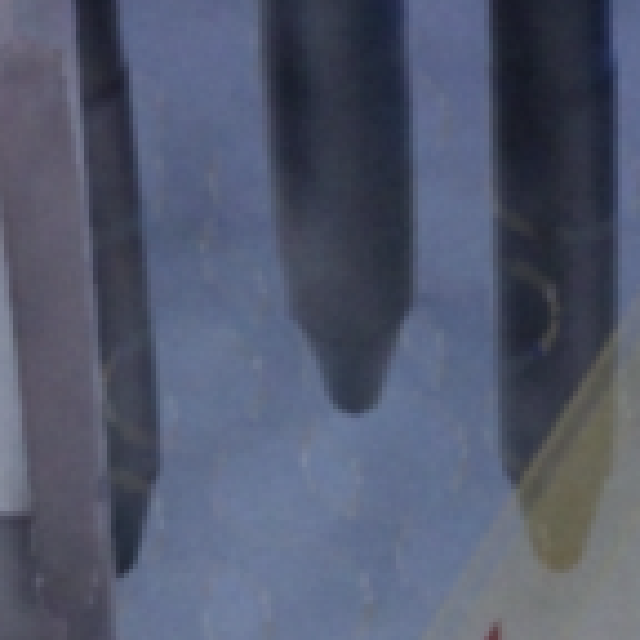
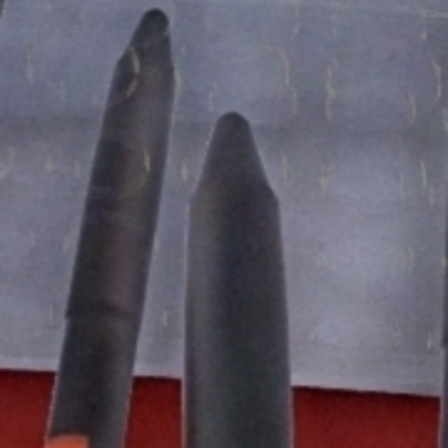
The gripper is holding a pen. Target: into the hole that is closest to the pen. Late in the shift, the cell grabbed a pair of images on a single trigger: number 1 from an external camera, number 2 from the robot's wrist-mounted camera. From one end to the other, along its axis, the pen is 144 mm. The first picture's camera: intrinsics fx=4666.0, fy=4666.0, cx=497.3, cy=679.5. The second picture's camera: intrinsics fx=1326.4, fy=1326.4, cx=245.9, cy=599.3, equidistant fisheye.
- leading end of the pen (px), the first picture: (355, 404)
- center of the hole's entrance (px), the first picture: (385, 447)
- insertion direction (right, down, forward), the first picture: [-0.04, 0.65, 0.76]
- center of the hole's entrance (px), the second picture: (231, 78)
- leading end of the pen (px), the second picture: (231, 118)
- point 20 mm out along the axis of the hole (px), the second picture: (214, 212)
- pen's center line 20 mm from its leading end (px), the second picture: (234, 258)
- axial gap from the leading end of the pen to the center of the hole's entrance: 4.0 mm
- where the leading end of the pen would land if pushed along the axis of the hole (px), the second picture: (234, 93)
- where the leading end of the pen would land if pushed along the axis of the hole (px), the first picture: (355, 440)

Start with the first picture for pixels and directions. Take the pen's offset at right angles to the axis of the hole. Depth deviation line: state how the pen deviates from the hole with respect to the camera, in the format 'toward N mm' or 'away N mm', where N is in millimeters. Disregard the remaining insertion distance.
away 0.7 mm

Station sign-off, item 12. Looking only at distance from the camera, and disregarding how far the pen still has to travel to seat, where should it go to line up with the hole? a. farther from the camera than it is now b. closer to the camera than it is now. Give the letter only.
b

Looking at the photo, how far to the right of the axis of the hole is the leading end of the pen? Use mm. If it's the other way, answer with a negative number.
-2.4

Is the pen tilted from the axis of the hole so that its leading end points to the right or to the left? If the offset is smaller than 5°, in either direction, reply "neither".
neither

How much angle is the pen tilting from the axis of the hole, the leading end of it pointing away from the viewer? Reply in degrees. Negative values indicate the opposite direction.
5

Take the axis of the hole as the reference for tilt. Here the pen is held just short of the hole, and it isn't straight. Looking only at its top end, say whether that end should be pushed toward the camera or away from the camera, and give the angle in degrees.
Away from the camera, 5°
